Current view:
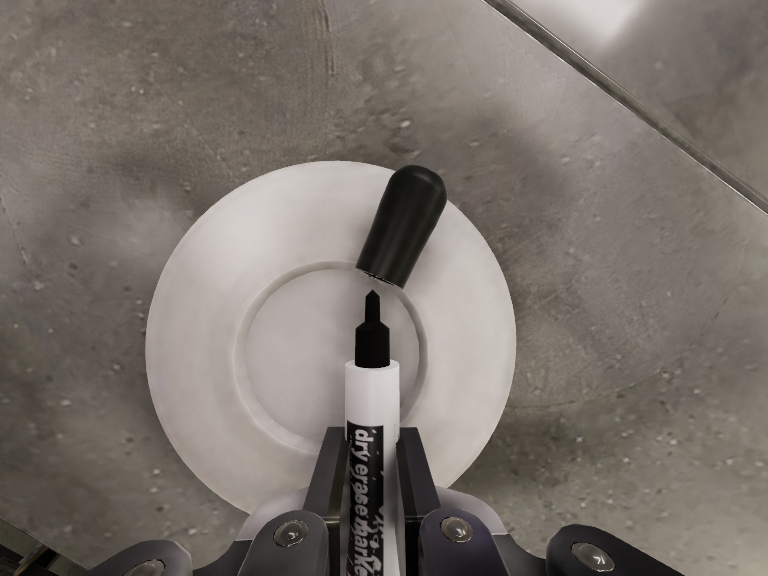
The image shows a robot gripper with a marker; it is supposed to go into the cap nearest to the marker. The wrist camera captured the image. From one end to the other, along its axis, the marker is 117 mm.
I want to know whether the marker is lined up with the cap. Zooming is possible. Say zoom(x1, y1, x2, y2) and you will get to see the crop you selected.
zoom(240, 250, 420, 430)
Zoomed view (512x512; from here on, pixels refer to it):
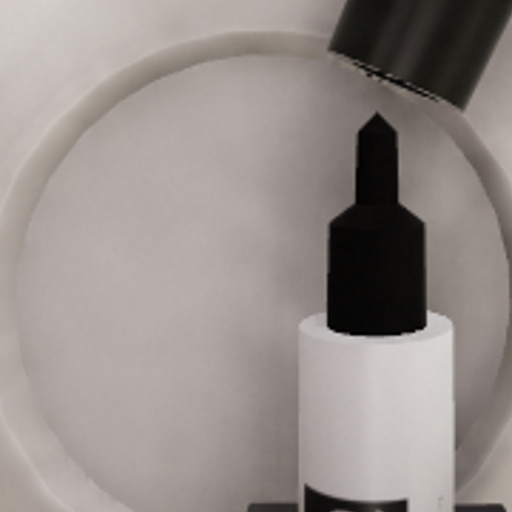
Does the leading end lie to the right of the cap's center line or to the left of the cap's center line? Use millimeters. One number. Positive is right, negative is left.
-0.4
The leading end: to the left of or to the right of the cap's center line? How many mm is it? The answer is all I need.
Left, 0.4 mm
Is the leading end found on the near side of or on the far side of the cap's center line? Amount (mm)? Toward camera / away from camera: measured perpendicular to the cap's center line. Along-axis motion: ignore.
Unclear from this view: somewhere between 16.0 mm to the near side and 9.0 mm to the far side. I'd look again from closer, or from another side.
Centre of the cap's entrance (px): (395, 81)
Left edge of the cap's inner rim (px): (349, 61)
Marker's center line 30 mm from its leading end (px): (376, 415)
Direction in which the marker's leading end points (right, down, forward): [0.00, -1.00, 0.00]
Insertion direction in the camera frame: [0.41, -0.91, 0.03]
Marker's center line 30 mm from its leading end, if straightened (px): (251, 391)
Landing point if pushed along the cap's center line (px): (393, 76)
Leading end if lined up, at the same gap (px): (380, 113)
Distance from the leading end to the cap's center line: 7.8 mm
